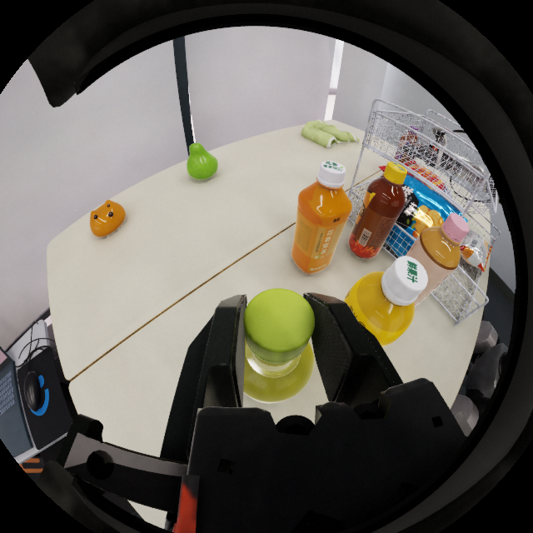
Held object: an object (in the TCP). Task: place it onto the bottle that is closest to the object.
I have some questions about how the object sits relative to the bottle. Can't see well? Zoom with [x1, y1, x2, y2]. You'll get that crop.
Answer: [230, 280, 330, 380]
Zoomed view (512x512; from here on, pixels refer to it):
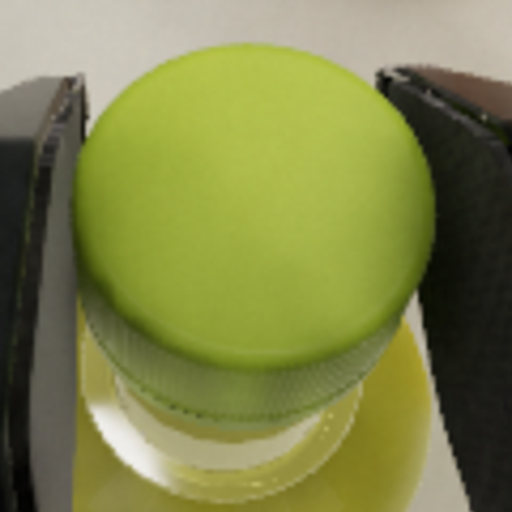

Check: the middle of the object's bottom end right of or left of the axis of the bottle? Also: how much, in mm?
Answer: 0 mm

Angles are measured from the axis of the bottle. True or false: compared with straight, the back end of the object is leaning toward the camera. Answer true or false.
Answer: false

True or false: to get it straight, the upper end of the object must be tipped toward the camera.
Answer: True

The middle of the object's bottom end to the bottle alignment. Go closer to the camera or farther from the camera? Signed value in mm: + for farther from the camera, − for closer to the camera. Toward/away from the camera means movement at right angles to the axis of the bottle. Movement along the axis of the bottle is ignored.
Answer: -2

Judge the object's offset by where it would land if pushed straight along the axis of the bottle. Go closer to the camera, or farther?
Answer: Closer.

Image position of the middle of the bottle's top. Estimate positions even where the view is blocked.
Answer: (231,323)

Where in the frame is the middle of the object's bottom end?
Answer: (241,277)

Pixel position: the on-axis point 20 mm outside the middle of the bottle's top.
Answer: (242,255)

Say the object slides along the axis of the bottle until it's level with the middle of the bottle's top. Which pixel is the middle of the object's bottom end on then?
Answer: (236,304)
